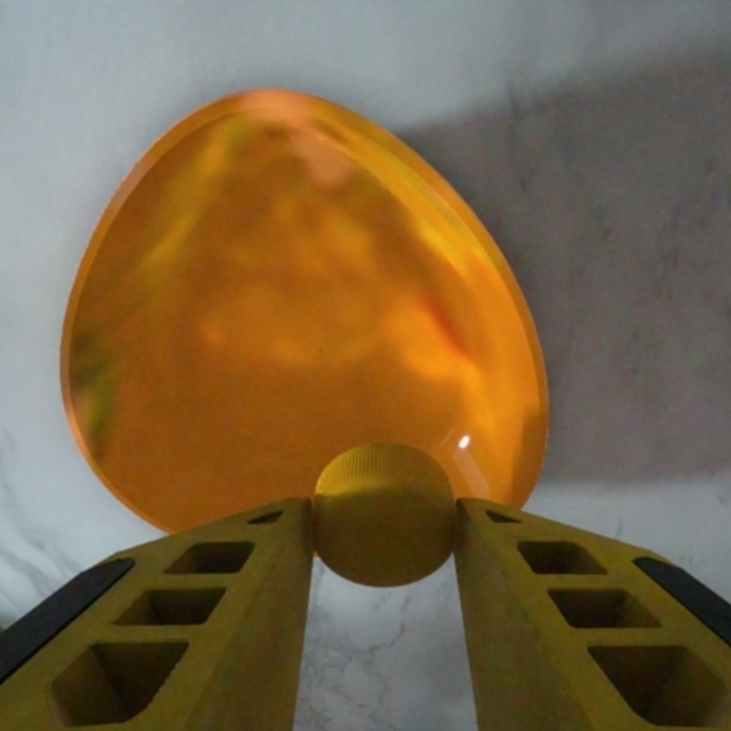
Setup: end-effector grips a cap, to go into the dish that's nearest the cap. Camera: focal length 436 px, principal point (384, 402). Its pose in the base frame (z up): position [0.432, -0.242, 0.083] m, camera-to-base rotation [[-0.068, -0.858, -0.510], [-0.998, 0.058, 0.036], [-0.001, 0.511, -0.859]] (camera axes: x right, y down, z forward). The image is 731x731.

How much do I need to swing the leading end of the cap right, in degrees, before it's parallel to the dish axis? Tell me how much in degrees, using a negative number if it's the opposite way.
0

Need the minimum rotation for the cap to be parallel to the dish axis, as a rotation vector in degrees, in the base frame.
[-1, -3, 0]

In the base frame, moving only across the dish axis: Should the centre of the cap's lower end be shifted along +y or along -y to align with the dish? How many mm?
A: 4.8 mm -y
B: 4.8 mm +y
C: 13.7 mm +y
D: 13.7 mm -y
C

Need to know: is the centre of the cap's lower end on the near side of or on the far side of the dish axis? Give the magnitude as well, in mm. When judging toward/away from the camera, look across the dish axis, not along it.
far side, 14.7 mm

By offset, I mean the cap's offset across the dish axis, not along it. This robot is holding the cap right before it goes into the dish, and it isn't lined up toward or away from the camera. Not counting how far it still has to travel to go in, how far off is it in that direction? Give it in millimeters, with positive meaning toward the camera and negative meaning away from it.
-14.7 mm

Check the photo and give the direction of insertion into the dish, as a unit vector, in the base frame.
[0.00, 0.00, -1.00]

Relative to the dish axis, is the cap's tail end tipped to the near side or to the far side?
near side

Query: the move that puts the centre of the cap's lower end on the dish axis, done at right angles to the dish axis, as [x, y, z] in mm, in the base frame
[17.7, 13.7, 0.0]

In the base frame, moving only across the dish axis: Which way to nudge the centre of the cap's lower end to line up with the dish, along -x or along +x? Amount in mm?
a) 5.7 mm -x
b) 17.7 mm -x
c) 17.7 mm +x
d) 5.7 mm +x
c

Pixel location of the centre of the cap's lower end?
(384, 499)

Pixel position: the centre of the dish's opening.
(316, 412)

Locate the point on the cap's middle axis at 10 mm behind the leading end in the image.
(384, 532)

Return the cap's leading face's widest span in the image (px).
137 px

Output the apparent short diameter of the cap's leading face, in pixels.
107 px

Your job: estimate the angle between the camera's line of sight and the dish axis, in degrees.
33°

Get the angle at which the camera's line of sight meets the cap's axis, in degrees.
40°

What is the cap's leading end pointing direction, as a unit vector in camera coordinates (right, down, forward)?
[-0.01, -0.46, 0.89]

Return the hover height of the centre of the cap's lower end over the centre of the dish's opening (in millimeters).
9.3 mm

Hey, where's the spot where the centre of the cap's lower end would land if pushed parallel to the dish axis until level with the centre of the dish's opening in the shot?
(384, 472)

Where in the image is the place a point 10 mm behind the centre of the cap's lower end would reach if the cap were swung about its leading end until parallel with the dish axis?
(384, 534)
